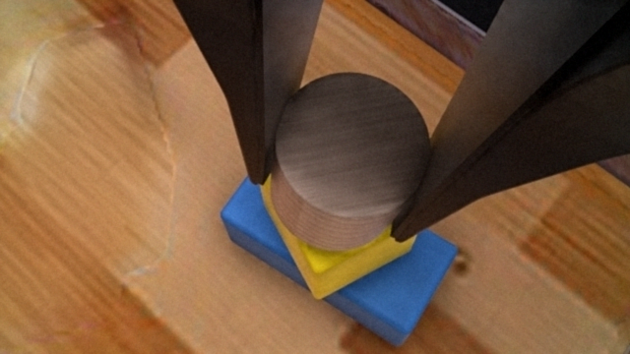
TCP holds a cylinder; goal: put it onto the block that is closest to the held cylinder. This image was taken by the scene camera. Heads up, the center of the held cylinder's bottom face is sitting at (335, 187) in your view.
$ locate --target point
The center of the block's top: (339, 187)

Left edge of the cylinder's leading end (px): (270, 181)
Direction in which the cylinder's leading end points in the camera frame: [-0.10, 0.32, 0.94]
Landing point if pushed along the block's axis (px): (334, 197)
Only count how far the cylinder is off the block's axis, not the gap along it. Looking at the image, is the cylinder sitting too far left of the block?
Yes
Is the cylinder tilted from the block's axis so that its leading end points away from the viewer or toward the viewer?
Away
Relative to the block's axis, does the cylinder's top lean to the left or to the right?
Right
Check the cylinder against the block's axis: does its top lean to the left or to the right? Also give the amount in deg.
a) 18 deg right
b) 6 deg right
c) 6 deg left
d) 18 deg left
b
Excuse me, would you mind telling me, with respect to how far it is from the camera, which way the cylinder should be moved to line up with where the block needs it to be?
Farther from the camera
